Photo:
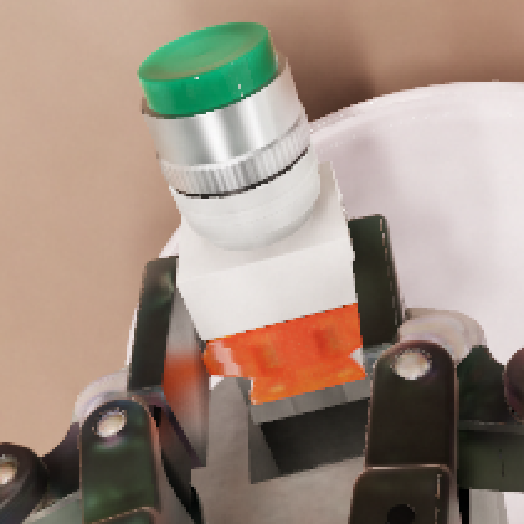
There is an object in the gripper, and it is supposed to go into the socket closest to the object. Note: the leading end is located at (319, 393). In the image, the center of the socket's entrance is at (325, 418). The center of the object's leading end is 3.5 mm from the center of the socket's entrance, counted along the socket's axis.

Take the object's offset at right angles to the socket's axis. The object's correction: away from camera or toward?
Toward the camera.
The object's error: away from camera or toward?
Away from the camera.
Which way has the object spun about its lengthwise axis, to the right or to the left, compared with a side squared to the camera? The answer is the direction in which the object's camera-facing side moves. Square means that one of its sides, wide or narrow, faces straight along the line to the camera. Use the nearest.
left
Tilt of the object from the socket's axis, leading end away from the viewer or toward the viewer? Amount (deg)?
away, 6°
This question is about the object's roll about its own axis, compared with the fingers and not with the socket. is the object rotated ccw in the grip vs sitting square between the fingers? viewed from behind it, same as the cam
yes
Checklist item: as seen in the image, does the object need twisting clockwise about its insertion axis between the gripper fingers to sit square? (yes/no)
Yes
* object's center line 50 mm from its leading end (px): (255, 206)
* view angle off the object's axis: 46°
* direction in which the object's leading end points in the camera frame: [0.27, 0.78, 0.56]
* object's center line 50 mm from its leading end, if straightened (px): (250, 195)
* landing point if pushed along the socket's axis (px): (323, 404)
